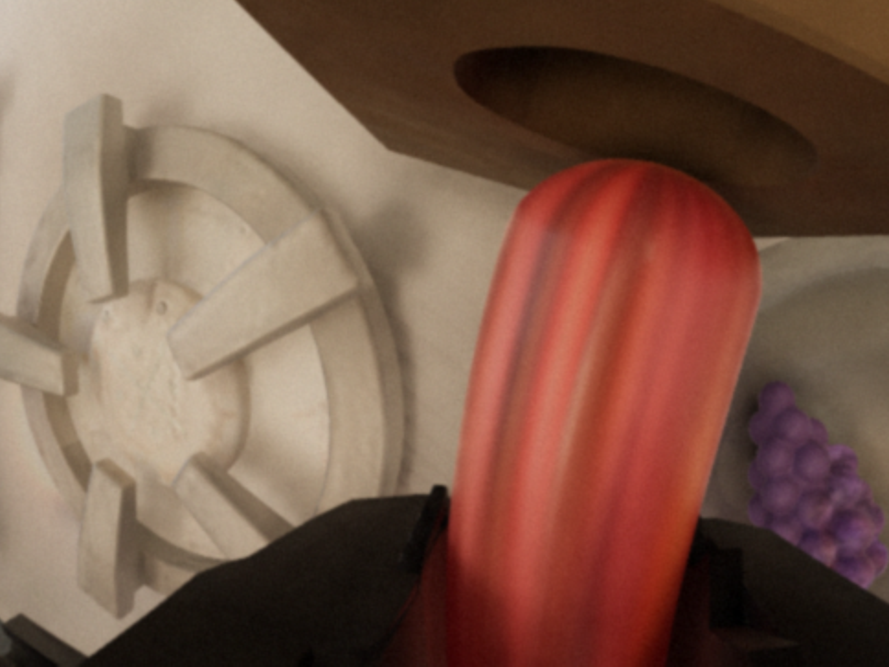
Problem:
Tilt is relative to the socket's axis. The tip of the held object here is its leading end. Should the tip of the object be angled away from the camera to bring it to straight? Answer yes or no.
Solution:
yes

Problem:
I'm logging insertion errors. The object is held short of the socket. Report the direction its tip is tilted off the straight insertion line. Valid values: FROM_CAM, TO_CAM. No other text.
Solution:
TO_CAM

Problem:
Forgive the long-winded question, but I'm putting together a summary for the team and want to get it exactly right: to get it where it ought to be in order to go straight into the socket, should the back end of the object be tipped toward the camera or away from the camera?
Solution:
Toward

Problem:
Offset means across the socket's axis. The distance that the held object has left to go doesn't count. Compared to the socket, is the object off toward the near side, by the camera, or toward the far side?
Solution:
Toward the far side, 10 mm.

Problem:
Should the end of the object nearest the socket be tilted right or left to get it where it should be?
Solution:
right

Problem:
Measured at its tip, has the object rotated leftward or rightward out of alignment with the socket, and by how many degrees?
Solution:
Leftward, 13°

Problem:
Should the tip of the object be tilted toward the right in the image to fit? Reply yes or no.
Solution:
yes
